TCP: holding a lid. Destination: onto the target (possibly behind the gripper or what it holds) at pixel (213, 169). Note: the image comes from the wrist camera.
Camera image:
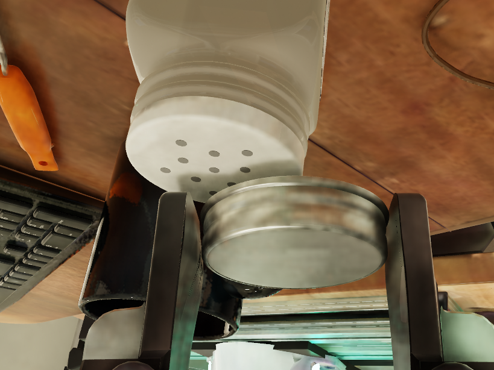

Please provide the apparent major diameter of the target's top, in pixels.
179 px
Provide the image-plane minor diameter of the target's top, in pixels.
85 px
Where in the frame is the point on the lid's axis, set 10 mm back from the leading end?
(294, 257)
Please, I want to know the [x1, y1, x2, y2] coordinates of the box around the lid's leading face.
[200, 173, 389, 251]
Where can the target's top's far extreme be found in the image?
(213, 206)
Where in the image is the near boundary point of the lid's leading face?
(308, 174)
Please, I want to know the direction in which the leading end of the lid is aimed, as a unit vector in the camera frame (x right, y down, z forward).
[0.01, -0.91, 0.40]
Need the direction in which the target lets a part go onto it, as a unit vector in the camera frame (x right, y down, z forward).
[0.12, -0.90, 0.41]
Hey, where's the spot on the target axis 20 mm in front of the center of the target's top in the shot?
(197, 253)
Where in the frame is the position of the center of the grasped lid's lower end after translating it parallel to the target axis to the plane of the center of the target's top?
(295, 207)
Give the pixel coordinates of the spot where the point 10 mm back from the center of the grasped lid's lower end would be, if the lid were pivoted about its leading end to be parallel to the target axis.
(289, 257)
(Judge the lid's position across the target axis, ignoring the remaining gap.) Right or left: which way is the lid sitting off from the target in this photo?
right
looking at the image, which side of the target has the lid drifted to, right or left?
right
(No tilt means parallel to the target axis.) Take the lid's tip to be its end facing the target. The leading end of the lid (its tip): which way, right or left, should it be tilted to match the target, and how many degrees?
Right, 6°
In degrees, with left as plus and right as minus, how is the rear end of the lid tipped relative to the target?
-6°
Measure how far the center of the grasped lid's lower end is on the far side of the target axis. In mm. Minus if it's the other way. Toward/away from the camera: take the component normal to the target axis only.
13
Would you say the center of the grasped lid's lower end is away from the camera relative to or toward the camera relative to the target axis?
Away
